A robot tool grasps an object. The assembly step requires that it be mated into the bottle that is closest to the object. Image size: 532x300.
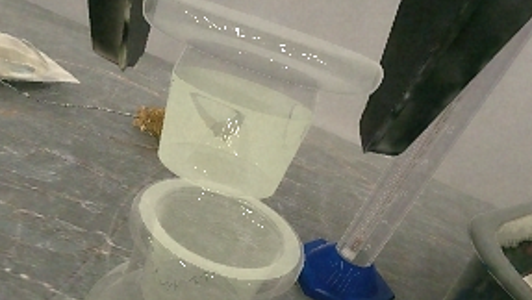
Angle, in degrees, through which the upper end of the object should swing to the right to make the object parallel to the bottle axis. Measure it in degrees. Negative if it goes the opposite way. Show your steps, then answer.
Bottom at (217, 168)
20 mm back along its center line: (257, 53)
If it were straight, that would be at (259, 55)
The difference has a component of 2.4 px to the left
At about 6.39 px/mm, that's 2.4 / 6.39 = 0.4 mm
Its upper end leans asin(0.4 / 20) = 1° that way, so its bottom points to the right
Answer: +1

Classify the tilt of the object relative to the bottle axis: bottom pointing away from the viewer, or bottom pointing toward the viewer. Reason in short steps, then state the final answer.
If it were straight, the object would be seen about 66° from end-on
It's seen about 71° from end-on
Its upper end leans 71 - 66 = 5° away from the viewer, so its bottom points toward the viewer
Answer: Toward

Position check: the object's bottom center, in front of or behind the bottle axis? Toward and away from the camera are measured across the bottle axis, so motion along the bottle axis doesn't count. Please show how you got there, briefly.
Bottom at (217, 168), bottle at (221, 222)
Gap along the axis ≈ 8.9 mm
Pushed straight in, it lands at (202, 208)
Its miss has a component of 6.2 px away from the viewer
Scale that way ≈ 2.59 px/mm
Offset = 6.2 / 2.59 = 2.4 mm
Answer: Behind

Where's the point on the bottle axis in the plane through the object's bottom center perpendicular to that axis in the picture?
(238, 182)
